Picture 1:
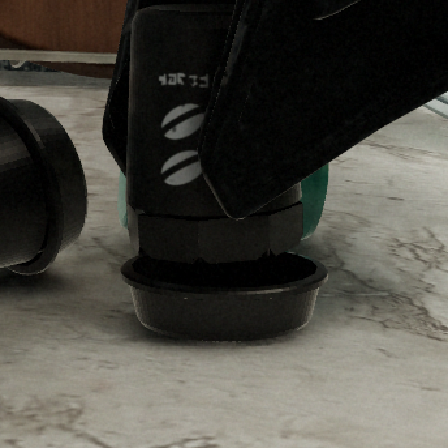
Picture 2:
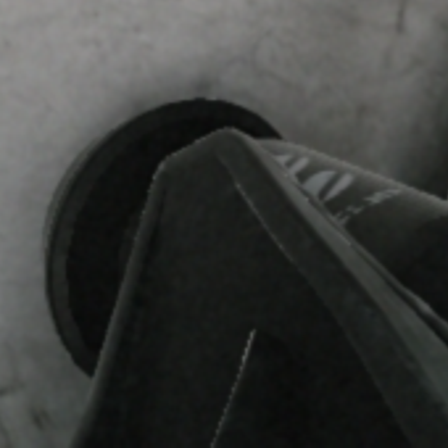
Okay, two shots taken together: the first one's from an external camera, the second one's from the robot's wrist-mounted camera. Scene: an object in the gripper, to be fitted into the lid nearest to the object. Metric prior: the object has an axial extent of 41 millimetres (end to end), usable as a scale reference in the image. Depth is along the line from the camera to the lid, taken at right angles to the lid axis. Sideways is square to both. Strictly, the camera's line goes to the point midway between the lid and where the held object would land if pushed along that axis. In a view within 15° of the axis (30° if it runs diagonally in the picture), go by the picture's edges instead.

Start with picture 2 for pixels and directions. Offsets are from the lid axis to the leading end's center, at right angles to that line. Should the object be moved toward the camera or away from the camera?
toward the camera
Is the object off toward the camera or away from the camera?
away from the camera
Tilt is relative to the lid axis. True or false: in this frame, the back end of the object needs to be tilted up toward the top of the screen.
False
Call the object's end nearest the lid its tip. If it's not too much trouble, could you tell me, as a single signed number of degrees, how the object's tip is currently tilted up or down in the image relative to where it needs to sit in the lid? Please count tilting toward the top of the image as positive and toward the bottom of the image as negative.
-3°
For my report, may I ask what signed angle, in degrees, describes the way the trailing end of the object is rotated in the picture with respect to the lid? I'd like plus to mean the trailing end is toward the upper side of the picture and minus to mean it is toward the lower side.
+3°
